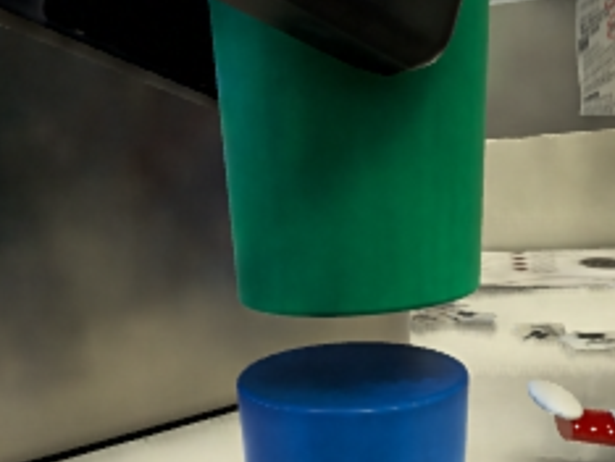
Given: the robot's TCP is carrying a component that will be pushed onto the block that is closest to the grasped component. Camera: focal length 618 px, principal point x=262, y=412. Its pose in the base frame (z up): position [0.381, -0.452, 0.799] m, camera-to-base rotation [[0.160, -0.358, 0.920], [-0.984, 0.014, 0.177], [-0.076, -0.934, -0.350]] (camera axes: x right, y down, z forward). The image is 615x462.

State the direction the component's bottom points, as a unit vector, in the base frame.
[-0.01, -0.01, -1.00]
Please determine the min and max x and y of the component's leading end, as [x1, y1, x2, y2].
[239, 274, 480, 318]
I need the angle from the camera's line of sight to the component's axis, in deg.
80 degrees
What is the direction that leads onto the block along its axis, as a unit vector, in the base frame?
[0.00, 0.00, -1.00]
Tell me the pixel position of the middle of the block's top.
x=349, y=369
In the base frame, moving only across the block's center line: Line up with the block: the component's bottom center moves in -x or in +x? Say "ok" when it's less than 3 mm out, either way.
ok
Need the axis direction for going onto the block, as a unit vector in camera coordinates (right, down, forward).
[0.08, 0.93, 0.35]
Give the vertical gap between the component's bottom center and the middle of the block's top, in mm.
9.5 mm
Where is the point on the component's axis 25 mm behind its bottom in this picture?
x=348, y=71
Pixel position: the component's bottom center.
x=355, y=293
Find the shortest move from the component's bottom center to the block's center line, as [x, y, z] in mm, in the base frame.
[-1.4, 1.0, 0.0]
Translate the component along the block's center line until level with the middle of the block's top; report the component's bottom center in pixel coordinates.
x=357, y=365
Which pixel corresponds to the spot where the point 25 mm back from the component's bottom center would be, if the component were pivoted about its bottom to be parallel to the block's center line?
x=350, y=70
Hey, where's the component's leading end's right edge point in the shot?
x=477, y=285
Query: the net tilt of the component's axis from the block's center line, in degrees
1 degree
